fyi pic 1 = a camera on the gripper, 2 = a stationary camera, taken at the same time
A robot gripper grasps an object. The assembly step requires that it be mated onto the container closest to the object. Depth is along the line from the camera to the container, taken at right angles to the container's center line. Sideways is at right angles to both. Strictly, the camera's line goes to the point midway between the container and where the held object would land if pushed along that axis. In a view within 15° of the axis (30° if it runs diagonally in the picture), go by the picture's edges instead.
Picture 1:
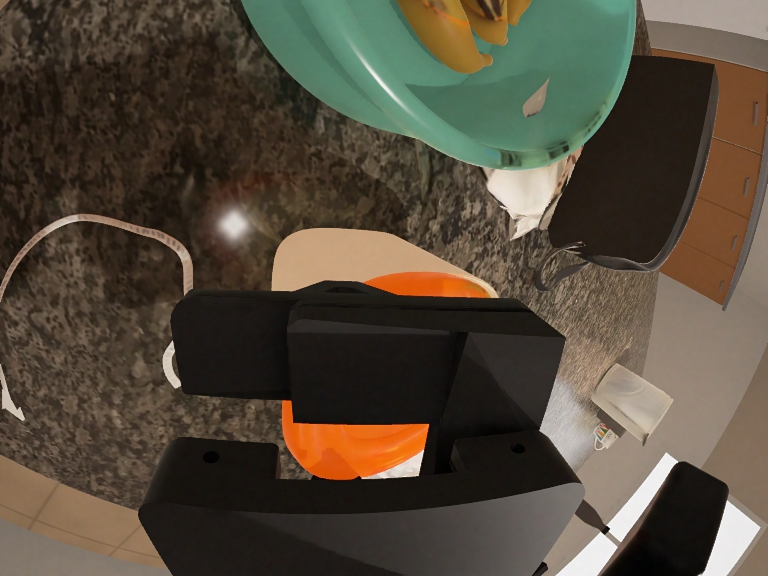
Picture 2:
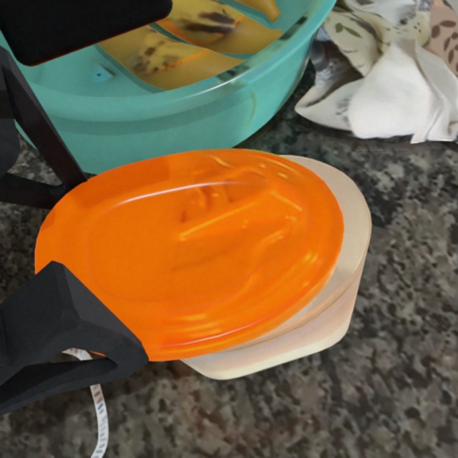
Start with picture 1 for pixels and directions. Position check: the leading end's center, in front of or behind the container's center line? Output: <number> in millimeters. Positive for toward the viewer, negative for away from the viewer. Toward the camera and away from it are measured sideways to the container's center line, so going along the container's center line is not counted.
14.0

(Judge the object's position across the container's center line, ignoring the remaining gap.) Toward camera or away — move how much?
14.0 mm away from the camera.

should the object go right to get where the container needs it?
yes

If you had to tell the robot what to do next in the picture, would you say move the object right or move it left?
I'd say move it right.

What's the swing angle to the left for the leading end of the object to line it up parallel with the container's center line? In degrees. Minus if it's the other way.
-12

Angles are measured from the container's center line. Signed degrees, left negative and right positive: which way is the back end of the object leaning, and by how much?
+12°

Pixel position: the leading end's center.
(406, 374)

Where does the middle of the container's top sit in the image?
(422, 350)

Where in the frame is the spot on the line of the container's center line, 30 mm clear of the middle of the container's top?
(459, 384)

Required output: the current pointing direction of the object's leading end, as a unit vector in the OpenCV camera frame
[-0.66, -0.30, 0.69]

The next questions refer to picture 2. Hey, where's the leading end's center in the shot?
(193, 248)

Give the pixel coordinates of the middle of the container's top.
(239, 243)

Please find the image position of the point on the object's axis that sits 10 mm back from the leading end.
(191, 234)

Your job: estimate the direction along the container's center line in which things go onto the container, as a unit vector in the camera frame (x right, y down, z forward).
[0.16, 0.46, 0.87]

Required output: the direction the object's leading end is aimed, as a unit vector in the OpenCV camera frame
[0.05, 0.61, 0.79]

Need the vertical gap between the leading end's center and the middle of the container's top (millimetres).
13.9 mm

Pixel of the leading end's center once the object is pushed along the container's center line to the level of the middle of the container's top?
(199, 261)

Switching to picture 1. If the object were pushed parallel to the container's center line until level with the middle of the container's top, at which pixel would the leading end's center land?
(391, 358)

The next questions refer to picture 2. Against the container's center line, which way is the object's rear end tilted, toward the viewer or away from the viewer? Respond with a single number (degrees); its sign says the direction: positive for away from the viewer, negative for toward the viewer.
7

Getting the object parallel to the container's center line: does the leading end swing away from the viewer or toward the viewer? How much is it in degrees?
away, 7°
